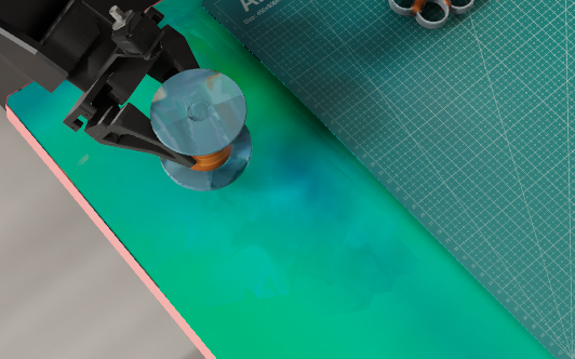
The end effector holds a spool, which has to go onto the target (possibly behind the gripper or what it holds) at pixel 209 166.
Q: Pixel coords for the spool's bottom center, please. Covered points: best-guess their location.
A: (205, 149)
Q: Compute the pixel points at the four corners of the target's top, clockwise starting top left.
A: (45, 152), (235, 27), (372, 181), (180, 316)
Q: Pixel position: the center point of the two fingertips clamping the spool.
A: (210, 141)
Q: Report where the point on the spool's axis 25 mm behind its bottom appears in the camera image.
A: (203, 135)
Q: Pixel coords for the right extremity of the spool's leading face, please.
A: (252, 149)
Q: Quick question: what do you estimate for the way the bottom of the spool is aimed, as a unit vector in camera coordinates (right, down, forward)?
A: [0.01, 0.44, 0.90]
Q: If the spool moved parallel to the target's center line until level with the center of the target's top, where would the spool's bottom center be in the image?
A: (204, 173)
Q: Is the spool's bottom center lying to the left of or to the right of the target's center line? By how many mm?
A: Left, 4.0 mm
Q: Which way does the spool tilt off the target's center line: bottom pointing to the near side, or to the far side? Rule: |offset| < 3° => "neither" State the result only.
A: neither
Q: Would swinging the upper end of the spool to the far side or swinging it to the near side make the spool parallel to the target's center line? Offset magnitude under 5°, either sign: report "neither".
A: neither
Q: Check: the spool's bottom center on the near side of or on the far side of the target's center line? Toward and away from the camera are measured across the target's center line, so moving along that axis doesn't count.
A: Near side
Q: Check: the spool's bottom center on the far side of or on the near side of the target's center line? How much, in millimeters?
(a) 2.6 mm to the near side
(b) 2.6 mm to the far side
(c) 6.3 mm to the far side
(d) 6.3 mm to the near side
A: d
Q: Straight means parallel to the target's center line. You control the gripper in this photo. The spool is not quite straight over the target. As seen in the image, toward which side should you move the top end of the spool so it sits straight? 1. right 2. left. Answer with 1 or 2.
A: 1
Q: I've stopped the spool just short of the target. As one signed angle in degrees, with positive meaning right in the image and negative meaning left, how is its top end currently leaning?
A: -6°
